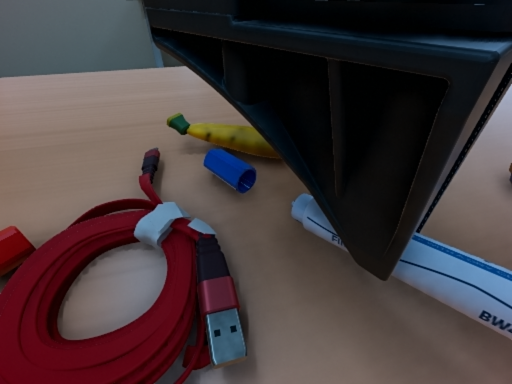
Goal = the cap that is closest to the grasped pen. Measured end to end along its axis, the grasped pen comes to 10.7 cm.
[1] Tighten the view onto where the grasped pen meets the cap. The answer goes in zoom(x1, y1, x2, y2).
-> zoom(220, 110, 360, 250)
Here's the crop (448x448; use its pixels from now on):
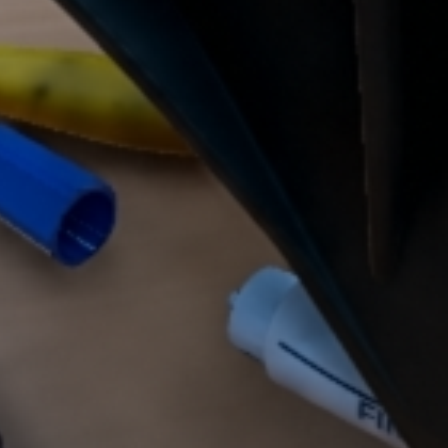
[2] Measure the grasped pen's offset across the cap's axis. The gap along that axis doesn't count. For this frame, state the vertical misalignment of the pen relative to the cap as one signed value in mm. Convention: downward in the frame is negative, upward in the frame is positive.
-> +3 mm
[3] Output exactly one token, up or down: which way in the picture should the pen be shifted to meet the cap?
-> down
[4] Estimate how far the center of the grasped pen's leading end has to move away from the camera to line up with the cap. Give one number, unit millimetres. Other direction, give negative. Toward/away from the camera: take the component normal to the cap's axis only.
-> 1
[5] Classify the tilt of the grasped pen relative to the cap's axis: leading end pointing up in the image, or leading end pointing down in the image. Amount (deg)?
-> Down, 6°
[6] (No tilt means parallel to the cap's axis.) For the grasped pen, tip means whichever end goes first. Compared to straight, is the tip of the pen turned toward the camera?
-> No
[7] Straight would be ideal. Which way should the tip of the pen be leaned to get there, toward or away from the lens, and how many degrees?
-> Toward the lens, 8°
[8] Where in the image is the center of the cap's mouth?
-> (85, 226)
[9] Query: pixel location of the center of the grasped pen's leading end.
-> (231, 297)
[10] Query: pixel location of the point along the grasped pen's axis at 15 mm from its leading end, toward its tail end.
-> (310, 334)
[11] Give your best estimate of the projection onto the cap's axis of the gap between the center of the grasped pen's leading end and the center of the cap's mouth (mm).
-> 32 mm
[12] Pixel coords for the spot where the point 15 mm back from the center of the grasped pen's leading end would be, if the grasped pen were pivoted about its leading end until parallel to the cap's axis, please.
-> (310, 346)
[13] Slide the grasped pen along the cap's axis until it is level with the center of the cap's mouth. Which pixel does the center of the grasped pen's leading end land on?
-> (91, 210)
